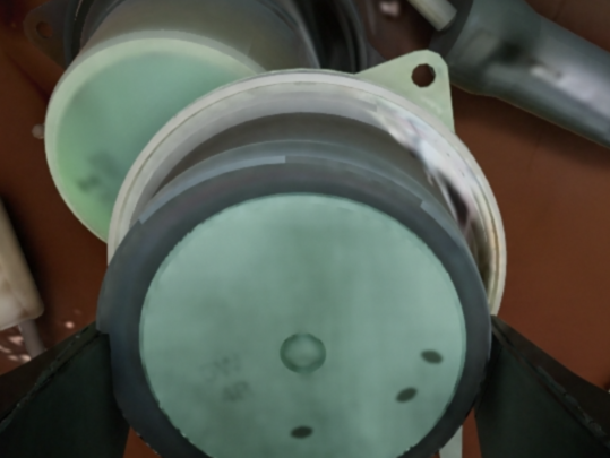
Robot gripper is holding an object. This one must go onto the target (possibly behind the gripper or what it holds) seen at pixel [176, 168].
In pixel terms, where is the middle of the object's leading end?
[308, 264]

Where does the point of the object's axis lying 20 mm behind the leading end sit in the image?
[304, 309]

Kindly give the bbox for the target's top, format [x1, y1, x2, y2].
[42, 42, 308, 274]

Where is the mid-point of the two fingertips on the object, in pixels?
[305, 304]

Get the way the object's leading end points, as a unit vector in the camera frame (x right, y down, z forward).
[-0.01, -0.42, 0.91]

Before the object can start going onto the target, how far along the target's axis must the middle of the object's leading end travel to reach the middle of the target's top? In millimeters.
18.8 mm

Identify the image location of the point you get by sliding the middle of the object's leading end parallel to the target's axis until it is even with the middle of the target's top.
[314, 212]

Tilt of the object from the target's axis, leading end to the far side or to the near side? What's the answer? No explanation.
far side

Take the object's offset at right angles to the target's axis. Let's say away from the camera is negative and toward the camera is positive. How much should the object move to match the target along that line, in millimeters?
+1.8 mm

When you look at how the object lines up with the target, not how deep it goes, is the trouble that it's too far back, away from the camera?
Yes

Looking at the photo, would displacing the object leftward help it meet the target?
Yes

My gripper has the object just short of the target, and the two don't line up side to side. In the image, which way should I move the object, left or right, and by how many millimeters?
Left, 30.2 mm
